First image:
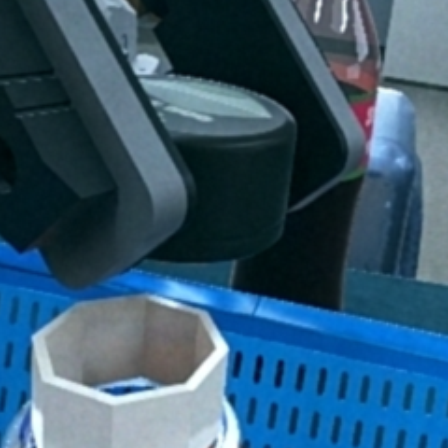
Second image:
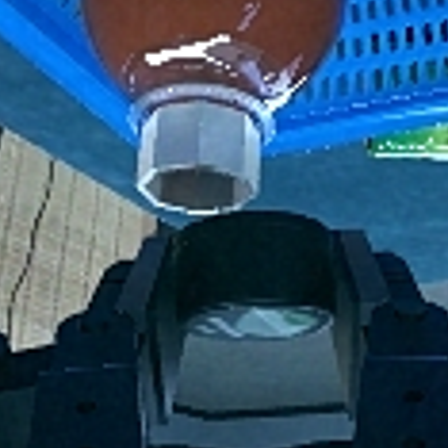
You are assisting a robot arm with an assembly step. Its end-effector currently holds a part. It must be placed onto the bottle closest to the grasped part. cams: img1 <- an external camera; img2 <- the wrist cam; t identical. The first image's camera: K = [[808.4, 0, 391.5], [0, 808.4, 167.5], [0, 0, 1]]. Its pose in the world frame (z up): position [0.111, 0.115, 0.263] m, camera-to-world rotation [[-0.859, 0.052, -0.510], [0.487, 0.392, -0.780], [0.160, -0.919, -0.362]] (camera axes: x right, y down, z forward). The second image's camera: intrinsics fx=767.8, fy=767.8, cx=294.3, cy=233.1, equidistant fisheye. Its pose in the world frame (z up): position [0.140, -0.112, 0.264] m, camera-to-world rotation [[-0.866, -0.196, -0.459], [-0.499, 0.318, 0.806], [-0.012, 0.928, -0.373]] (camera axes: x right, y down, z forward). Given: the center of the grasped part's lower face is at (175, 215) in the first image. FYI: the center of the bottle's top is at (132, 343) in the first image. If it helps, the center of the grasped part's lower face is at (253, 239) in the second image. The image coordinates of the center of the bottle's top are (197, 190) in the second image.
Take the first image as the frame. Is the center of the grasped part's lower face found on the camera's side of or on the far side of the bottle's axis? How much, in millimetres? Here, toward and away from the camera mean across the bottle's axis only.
12.7 mm to the far side

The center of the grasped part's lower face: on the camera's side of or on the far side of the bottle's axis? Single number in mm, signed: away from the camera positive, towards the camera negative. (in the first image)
12.7

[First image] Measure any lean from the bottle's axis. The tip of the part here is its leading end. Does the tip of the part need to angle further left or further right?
Further right

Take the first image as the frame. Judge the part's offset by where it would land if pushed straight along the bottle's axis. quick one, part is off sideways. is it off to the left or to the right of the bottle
to the right

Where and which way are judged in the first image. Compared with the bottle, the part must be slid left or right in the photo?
Left

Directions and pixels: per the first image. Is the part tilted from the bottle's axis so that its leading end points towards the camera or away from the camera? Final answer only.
Towards

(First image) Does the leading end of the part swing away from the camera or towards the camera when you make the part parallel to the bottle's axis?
Away
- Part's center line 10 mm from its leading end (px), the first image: (184, 150)
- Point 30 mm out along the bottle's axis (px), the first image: (143, 133)
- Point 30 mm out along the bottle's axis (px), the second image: (188, 331)
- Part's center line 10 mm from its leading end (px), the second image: (255, 289)
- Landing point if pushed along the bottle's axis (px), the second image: (255, 179)
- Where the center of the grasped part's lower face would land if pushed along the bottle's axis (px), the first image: (170, 293)

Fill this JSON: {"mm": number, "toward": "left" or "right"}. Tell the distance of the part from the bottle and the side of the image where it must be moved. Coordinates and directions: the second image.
{"mm": 11.7, "toward": "left"}

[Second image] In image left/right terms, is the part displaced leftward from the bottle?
No
